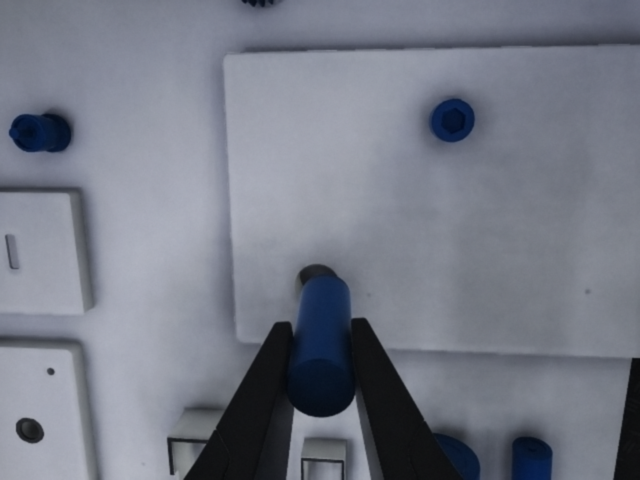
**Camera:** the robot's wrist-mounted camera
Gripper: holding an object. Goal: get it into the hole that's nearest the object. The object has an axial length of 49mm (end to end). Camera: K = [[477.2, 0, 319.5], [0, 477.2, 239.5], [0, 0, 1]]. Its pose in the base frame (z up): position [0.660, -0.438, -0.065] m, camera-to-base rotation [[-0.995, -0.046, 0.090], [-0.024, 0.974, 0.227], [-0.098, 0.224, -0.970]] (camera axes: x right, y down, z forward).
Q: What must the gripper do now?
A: Tilt the object's tail end 5° left and 5° towards the camera, pivoting on its leading end. Move the object 0.37 cm left and 0.50 cm away from the camera. Then slide it straight in.
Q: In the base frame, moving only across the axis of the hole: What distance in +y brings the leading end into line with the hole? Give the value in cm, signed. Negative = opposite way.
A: 0.40
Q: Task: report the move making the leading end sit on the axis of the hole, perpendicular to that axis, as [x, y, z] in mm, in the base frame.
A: [4.8, 4.0, 0.0]
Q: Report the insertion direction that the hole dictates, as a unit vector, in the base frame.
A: [0.00, 0.00, -1.00]
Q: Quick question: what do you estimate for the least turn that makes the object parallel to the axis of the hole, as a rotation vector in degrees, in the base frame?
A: [6, 4, 0]
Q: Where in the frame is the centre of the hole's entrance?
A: (317, 286)
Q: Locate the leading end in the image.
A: (325, 295)
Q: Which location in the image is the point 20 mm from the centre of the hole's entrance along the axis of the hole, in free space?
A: (311, 305)
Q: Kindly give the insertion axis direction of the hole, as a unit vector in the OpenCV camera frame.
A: [0.10, -0.22, 0.97]
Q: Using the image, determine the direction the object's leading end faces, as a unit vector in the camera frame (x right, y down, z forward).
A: [0.04, -0.33, 0.94]
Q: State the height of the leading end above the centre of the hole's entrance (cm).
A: 2.08 cm
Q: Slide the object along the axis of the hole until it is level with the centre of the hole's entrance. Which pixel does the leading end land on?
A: (330, 276)
